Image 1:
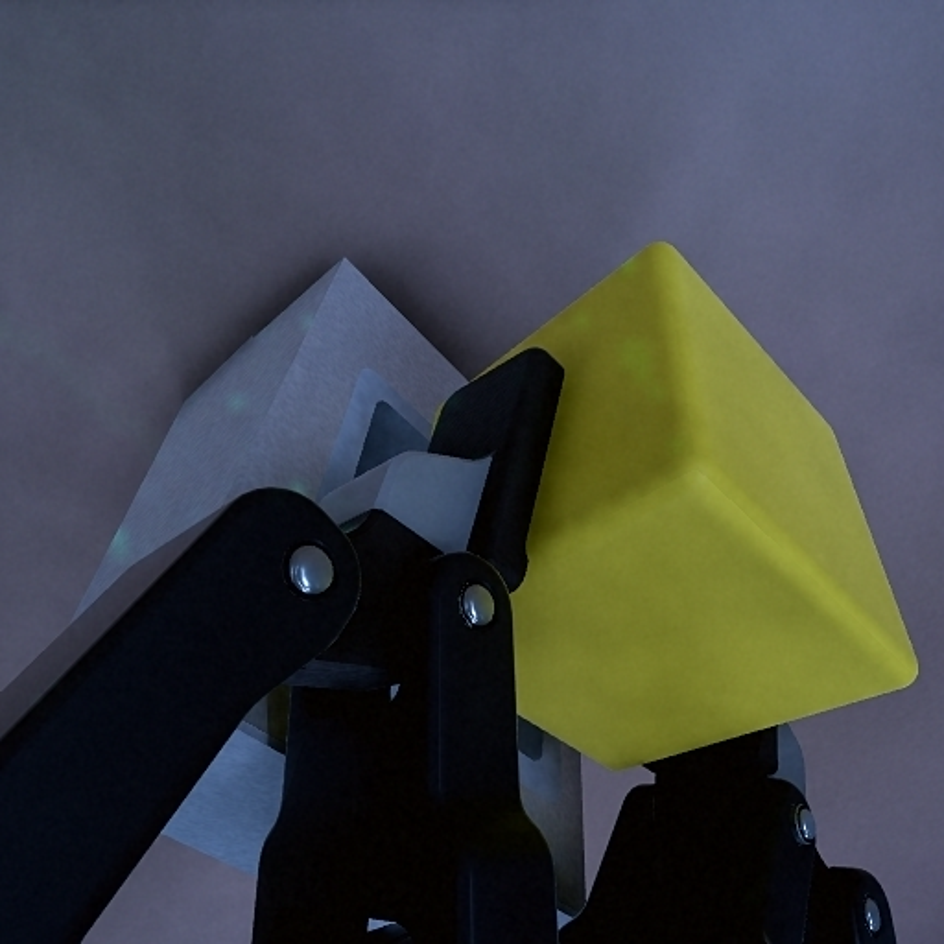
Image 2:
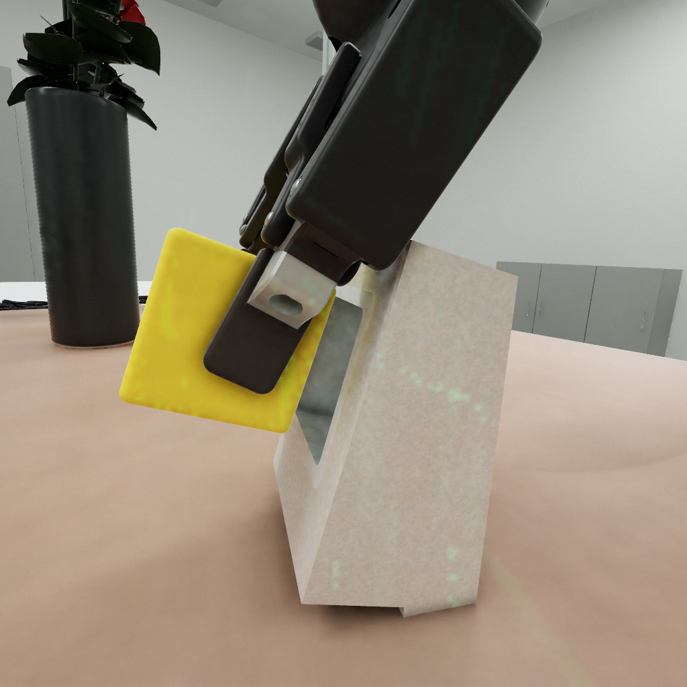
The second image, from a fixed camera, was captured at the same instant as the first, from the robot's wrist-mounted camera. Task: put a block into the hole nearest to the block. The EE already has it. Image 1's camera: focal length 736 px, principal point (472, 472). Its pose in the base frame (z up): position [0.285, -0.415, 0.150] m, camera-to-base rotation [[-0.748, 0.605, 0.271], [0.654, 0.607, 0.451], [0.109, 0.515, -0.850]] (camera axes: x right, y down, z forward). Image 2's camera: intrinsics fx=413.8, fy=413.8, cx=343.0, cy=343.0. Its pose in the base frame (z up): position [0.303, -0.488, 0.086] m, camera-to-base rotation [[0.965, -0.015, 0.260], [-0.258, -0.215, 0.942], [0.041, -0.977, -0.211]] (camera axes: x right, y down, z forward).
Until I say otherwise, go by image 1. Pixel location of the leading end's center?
(517, 581)

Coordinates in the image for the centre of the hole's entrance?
(455, 570)

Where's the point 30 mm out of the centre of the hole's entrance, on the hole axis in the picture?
(592, 496)

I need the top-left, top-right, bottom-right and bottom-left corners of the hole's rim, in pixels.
(378, 394), (543, 546), (542, 767), (313, 607)

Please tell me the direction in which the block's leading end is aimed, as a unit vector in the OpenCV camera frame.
[-0.69, 0.46, 0.56]

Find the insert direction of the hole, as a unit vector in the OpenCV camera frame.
[-0.75, 0.46, 0.47]

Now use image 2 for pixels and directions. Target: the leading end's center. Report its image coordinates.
(296, 346)

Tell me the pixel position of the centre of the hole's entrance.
(322, 368)

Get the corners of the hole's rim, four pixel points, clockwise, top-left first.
(326, 292), (364, 309), (317, 468), (293, 408)

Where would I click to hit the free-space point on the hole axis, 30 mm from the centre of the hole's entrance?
(240, 350)

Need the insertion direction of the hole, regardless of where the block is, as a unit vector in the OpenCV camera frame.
[0.93, 0.22, 0.30]

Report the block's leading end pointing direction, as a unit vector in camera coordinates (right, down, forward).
[0.88, 0.27, 0.39]

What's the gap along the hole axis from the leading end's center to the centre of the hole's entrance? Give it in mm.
11 mm

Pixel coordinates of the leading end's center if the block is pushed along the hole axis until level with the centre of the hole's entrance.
(323, 352)

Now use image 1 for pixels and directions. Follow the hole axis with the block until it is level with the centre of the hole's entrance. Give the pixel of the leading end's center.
(471, 604)

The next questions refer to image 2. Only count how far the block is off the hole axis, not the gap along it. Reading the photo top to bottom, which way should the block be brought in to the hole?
Toward the bottom

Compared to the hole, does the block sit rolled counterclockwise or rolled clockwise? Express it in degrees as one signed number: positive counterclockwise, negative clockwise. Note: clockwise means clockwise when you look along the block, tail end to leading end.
1.5

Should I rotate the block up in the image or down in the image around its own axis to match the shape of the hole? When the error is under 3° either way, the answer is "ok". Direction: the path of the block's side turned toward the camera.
ok

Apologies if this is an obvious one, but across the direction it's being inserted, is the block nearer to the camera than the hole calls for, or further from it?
further

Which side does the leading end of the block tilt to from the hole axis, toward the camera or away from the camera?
Away

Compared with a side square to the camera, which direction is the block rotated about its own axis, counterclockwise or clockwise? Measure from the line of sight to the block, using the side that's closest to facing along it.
Clockwise
